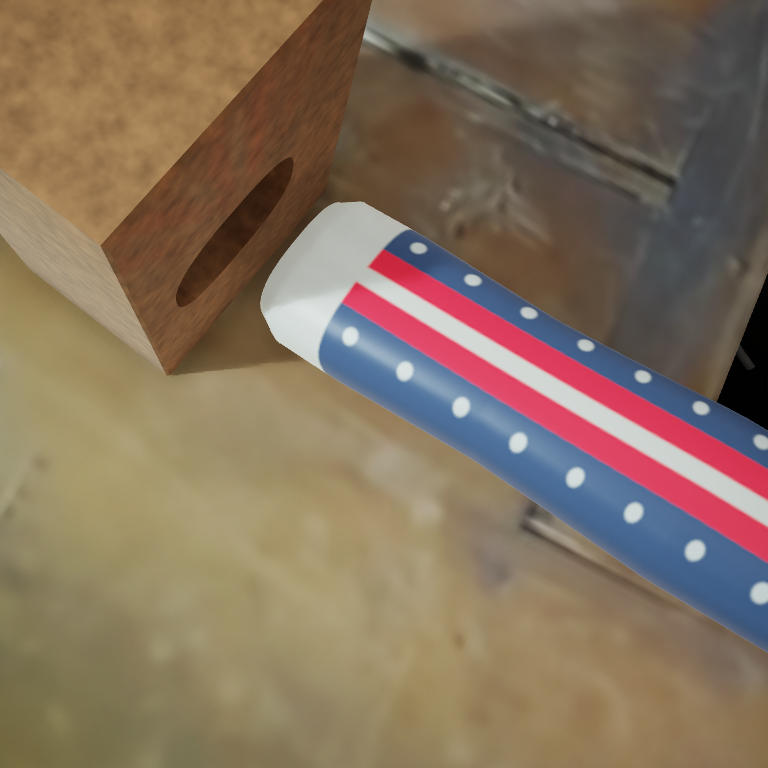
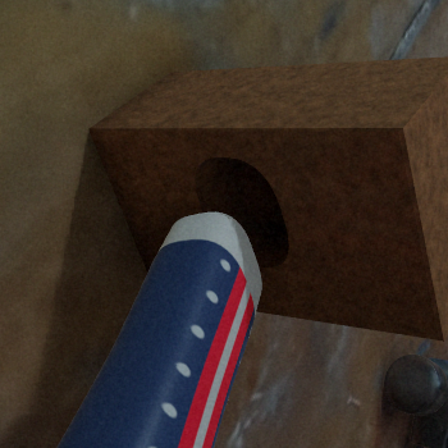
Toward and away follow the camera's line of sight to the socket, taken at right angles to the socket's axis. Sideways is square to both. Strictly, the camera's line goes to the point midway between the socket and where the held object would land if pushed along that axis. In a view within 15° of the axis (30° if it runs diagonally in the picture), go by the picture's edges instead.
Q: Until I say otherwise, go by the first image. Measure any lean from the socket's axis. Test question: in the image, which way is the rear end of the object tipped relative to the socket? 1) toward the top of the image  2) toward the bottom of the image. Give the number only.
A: 1
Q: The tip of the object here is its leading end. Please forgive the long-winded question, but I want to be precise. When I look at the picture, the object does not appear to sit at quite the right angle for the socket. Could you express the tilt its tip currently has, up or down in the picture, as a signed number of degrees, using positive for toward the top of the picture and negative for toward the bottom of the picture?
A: -6°
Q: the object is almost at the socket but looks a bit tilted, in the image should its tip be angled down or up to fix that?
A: its tip should be angled up.
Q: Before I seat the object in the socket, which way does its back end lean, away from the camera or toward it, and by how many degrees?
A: Toward the camera, by 19 degrees.
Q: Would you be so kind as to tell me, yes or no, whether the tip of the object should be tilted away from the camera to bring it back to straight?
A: No
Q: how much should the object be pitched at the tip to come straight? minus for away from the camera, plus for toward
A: +19°
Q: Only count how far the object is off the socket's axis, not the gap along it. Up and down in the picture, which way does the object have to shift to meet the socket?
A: Down
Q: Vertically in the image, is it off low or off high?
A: High
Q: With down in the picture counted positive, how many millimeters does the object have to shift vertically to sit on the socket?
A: 3.7 mm
